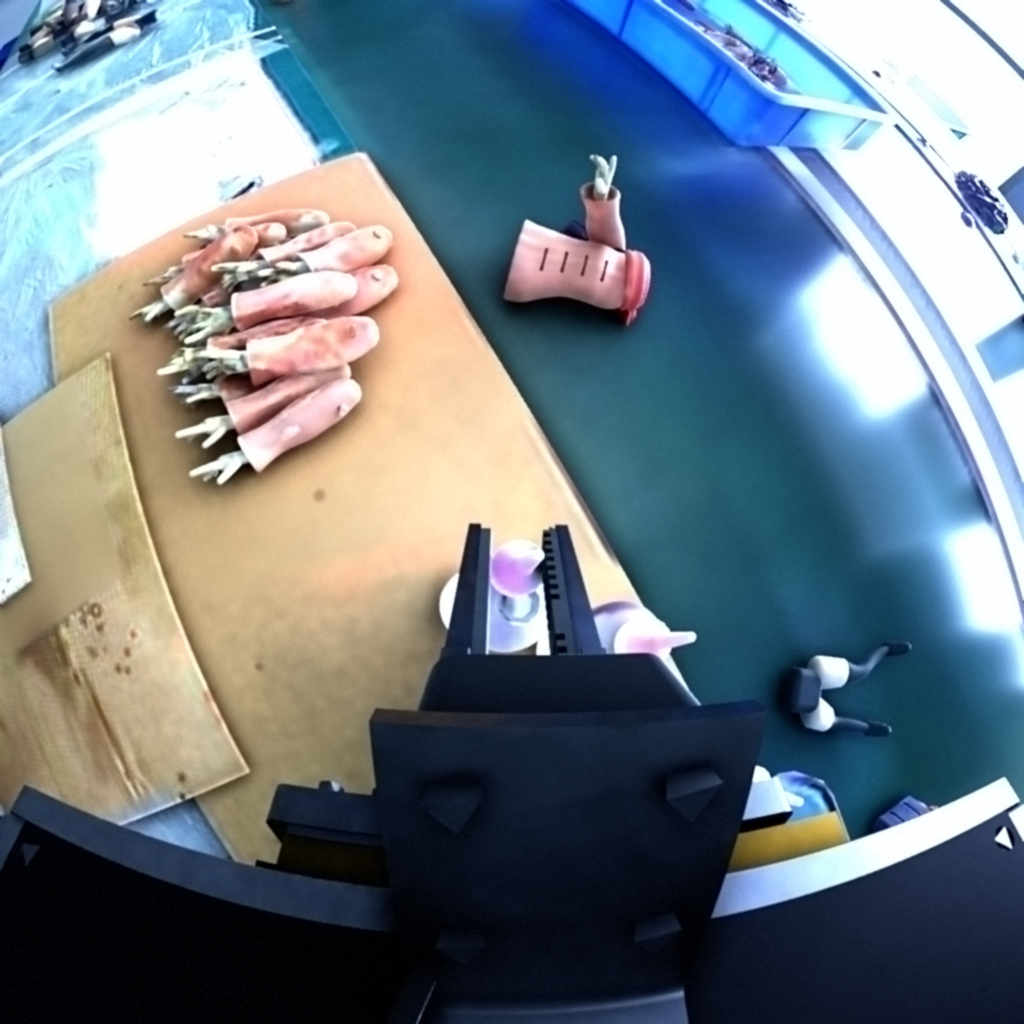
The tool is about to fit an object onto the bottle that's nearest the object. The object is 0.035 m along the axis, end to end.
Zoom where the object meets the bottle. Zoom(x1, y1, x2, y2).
zoom(410, 490, 570, 650)
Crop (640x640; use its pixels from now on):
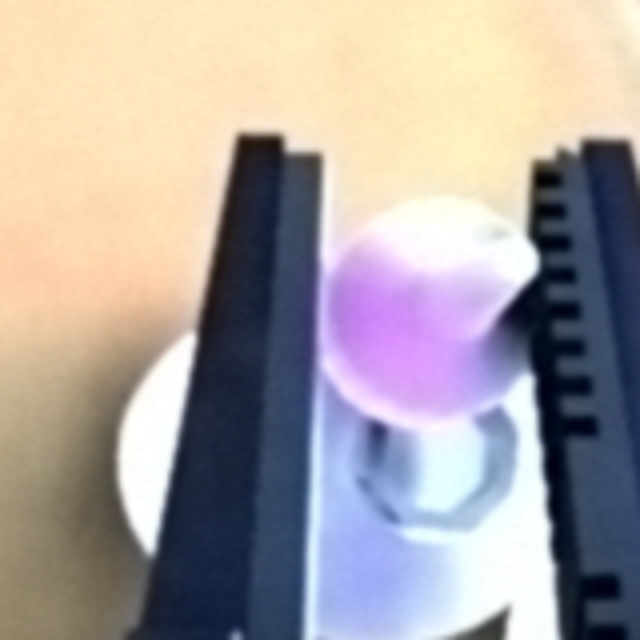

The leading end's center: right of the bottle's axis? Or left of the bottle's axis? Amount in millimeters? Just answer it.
Left, 2.1 mm

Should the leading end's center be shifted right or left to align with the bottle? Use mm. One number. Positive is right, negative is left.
2.1

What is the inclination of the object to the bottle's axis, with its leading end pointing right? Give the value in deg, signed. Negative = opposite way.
1

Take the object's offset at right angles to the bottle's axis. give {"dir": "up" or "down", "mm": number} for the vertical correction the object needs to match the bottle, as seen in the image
{"dir": "down", "mm": 10.0}

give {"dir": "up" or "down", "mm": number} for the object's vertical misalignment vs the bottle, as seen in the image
{"dir": "up", "mm": 10.0}
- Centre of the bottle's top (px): [443, 451]
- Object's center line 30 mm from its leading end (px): [492, 269]
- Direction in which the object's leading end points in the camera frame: [-0.16, 0.23, 0.96]

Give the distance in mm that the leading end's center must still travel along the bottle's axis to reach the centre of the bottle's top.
Unclear when looking along the axis: probably 0 to 4 mm. A side view would help.
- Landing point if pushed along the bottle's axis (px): [416, 323]
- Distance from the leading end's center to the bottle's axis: 10.2 mm
